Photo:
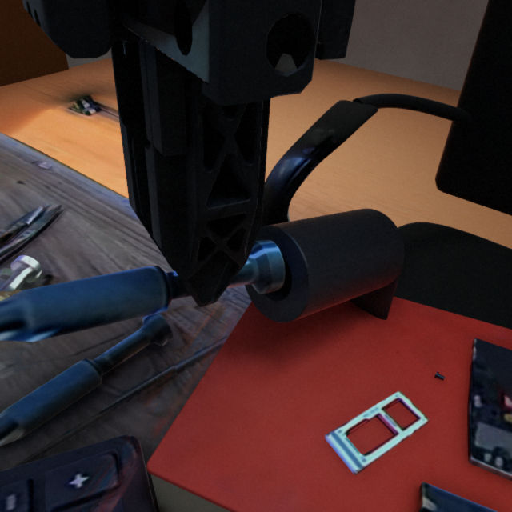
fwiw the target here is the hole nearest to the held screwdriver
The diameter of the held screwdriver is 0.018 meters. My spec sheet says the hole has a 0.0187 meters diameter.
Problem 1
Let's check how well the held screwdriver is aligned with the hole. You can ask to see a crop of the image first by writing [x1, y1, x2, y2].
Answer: [40, 140, 350, 450]
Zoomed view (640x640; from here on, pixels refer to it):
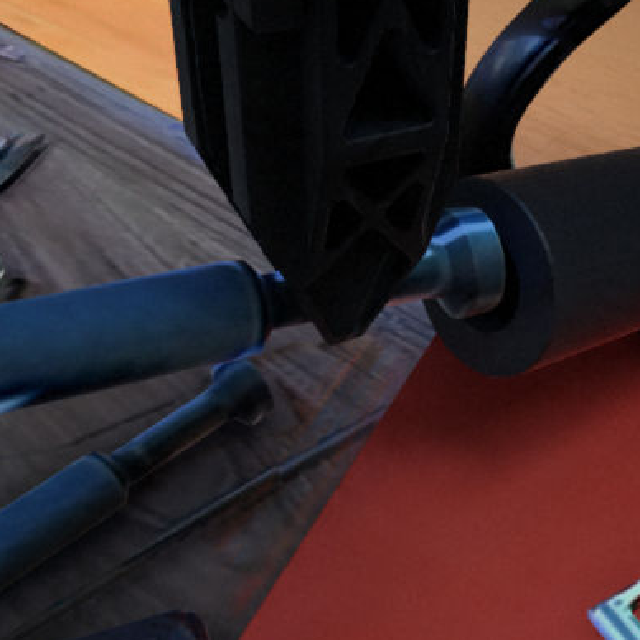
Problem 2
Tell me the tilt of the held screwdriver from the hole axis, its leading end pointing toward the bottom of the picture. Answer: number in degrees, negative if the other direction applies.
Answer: 2.6
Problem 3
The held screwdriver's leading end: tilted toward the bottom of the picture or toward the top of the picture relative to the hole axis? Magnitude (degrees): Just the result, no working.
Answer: Down, 2.6°
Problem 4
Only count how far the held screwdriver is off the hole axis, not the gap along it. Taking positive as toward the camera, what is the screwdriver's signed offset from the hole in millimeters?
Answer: +4 mm
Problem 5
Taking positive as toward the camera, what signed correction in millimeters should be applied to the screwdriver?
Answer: -4 mm
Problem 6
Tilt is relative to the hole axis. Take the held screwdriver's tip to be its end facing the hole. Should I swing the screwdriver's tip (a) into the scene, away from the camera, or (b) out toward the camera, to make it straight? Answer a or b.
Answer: a
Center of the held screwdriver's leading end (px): (478, 258)
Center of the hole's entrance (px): (479, 279)
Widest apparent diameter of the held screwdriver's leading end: 106 px
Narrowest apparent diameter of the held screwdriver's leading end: 49 px
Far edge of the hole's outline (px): (445, 287)
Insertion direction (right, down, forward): [0.75, -0.17, 0.64]
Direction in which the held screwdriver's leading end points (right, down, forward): [0.89, -0.17, 0.43]
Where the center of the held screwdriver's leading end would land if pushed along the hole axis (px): (489, 255)
